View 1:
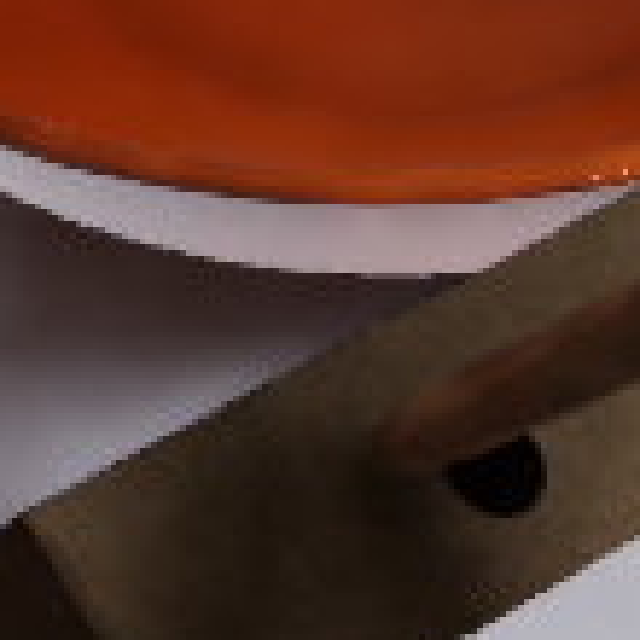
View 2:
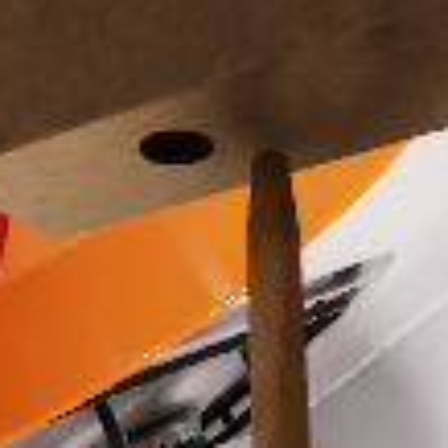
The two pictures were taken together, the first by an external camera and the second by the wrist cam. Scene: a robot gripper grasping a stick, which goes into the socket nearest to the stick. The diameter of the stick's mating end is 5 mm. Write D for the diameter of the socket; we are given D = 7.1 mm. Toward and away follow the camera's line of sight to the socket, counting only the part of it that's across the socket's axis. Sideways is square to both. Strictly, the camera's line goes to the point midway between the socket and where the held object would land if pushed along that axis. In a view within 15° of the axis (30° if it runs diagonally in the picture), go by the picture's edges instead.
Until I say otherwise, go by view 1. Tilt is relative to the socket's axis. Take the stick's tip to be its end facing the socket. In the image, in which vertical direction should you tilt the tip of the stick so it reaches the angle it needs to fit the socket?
Down

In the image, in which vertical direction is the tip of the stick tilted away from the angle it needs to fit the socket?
Up

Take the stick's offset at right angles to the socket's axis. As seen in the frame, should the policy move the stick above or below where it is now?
Below

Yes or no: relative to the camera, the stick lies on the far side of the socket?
No

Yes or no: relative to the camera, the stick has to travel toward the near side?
No

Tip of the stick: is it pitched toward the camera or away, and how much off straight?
Away, 3°
